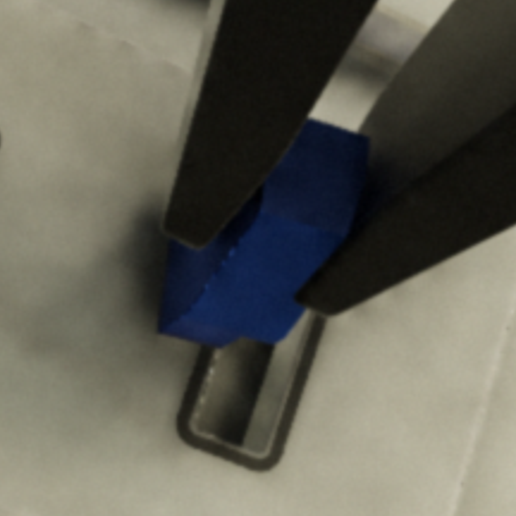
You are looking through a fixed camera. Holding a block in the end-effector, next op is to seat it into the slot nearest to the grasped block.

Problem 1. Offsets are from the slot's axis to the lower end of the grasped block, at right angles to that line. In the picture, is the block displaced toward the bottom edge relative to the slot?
No
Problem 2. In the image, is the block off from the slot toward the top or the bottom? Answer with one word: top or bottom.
top
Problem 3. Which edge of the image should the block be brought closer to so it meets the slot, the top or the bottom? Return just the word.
bottom
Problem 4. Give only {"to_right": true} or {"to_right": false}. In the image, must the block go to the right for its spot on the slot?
{"to_right": true}
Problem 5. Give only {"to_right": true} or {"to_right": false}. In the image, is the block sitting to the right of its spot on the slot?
{"to_right": false}
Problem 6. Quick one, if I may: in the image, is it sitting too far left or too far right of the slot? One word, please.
left
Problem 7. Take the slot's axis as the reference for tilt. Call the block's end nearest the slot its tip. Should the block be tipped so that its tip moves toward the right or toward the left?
Its tip should move toward the right.
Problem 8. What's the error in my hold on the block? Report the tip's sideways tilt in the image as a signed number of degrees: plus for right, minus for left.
-8°
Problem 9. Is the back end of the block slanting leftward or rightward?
It slants rightward.
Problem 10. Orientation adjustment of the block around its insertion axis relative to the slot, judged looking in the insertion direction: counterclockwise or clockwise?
clockwise
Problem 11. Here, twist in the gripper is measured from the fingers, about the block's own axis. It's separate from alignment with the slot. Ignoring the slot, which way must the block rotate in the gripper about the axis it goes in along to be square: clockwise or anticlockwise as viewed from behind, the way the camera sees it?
clockwise
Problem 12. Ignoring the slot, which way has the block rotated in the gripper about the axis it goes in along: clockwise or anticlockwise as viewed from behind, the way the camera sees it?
anticlockwise
